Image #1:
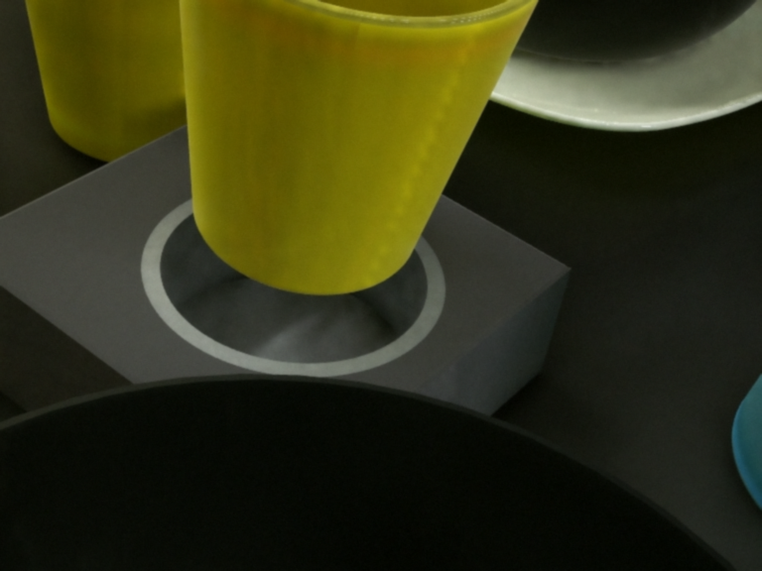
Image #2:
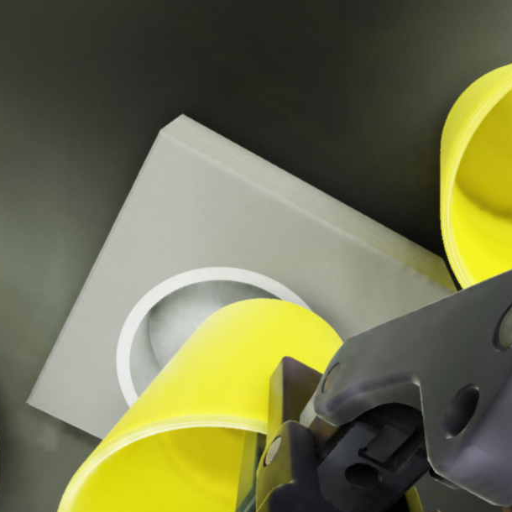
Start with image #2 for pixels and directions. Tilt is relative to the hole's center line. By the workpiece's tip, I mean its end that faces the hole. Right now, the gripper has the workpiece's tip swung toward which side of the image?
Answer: Right
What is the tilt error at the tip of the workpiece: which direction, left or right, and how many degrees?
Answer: Right, 2°
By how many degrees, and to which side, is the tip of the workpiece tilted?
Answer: 2° to the right
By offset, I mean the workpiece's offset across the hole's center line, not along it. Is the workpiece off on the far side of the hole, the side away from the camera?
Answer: No
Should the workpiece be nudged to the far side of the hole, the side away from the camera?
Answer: Yes
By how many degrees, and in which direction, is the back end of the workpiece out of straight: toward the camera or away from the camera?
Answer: 4°, away from the camera
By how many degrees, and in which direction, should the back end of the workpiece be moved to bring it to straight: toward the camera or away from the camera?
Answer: 4°, toward the camera
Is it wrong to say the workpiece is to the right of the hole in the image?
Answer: No
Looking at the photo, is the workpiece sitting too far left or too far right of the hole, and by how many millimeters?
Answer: Too far right, 14 mm
